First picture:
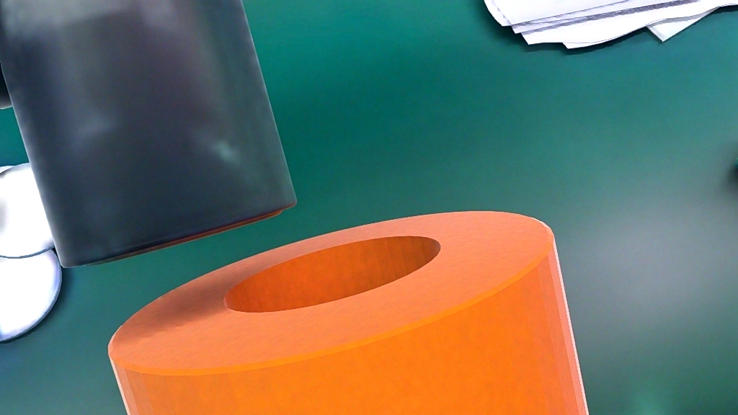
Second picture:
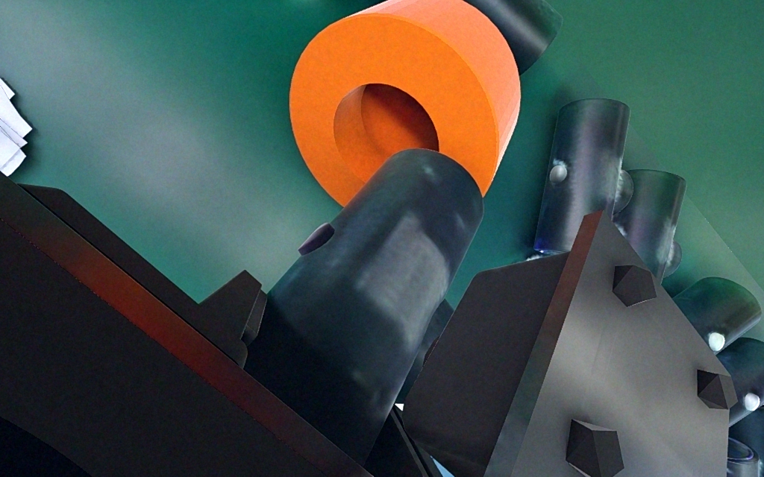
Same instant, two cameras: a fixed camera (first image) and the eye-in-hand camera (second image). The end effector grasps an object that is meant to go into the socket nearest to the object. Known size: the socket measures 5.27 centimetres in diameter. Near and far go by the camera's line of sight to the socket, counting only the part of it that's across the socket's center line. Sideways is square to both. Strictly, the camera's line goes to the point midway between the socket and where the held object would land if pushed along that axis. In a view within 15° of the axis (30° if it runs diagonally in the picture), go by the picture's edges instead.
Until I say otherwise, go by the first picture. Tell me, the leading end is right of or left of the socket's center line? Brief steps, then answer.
Leading end at (188, 238), socket at (332, 268)
Gap along the axis ≈ 17.4 mm
Pushed straight in, it lands at (211, 316)
Its miss has a component of 129.4 px left
Scale that way ≈ 4.51 px/mm
Offset = 129.4 / 4.51 = 28.7 mm
Answer: Left

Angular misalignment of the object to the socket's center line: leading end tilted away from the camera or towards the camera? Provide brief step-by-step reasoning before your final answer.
If it were straight, the object would be seen about 83° from end-on
It's seen about 88° from end-on
Its back end leans 88 - 83 = 5° away from the camera, so its leading end points towards the camera
Answer: Towards

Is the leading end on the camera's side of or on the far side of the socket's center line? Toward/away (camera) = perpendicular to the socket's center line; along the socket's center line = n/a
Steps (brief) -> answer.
The first picture: leading end at (188, 238), socket at (332, 268)
The second picture: leading end at (429, 197), socket at (383, 142)
Let g be the gap along the axis, d the offset away from the first picture's camera, and s the offset to the right in the first picture
s ≈ -28.7 mm
In the first picture it looks 13.7 mm out along the axis: 0.97 g + 0.23 d + 0.02 s = 13.7
In the second picture it looks 2.2 mm out along the axis: 0.59 g + 0.81 d - 0.03 s = 2.2
Solving: g = 17.3 mm, d = -11.0 mm
Answer: Camera's side
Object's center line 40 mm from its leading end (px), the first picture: (134, 49)
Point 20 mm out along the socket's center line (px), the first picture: (312, 188)
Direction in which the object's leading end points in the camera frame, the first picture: [0.26, 0.96, 0.06]
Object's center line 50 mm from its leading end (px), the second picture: (371, 282)
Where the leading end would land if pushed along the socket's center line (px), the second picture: (441, 176)
